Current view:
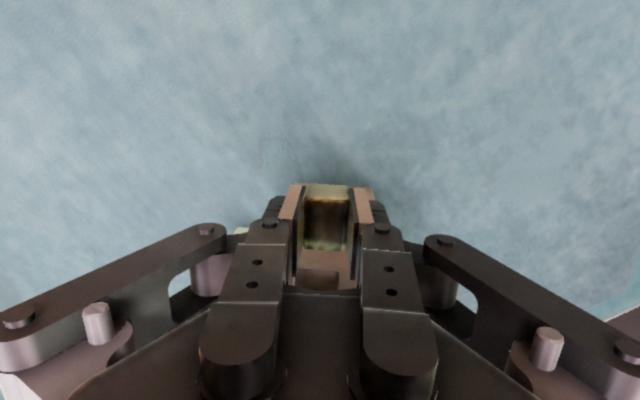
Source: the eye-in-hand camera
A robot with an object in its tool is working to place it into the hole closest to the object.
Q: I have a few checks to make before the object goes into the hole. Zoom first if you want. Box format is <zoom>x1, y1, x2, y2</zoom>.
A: <zoom>230, 170, 400, 340</zoom>
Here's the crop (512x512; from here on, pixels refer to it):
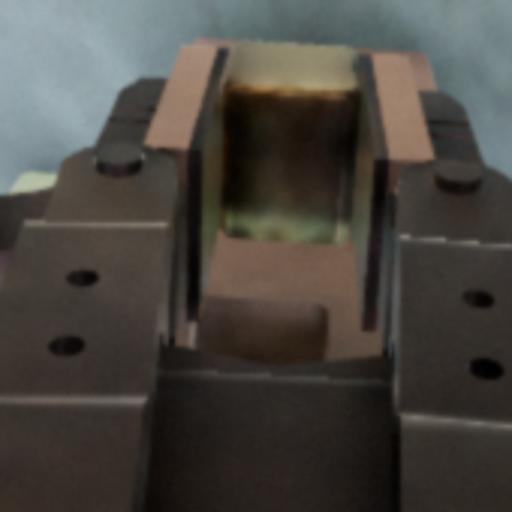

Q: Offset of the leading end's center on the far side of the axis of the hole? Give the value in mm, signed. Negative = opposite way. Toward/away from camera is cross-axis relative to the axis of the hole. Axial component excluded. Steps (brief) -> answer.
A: Leading end at [286, 213], hole at [259, 336]
Gap along the axis ≈ 22.5 mm
Pushed straight in, it lands at [276, 347]
Its miss has a component of 9.4 px nearer to the camera
Scale that way ≈ 3.74 px/mm
Offset = 9.4 / 3.74 = 2.5 mm
Final answer: -2.5

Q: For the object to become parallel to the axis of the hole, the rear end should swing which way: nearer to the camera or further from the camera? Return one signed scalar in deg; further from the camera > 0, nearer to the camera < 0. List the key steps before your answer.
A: If it were straight, the object would be seen about 63° from end-on
It's seen about 62° from end-on
Its rear end leans 63 - 62 = 1° nearer to the camera, so its leading end points further from the camera
Final answer: 1

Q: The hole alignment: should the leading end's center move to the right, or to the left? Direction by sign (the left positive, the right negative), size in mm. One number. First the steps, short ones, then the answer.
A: Leading end at [286, 213], hole at [259, 336]
Gap along the axis ≈ 22.5 mm
Pushed straight in, it lands at [276, 347]
Its miss has a component of 17.5 px to the right
Scale that way ≈ 6.6 px/mm
Offset = 17.5 / 6.6 = 2.7 mm
Final answer: 2.7

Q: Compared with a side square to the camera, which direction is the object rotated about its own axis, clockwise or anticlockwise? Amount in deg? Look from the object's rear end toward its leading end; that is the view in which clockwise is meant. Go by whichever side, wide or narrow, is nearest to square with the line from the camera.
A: 1° clockwise

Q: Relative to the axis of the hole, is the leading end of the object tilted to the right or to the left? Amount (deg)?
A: 1° right
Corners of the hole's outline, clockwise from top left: [197, 294], [328, 304], [330, 383], [183, 372]
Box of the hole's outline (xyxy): [183, 294, 330, 383]
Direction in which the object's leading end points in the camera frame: [-0.04, 0.92, 0.38]
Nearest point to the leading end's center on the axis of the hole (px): [268, 204]
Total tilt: 1°
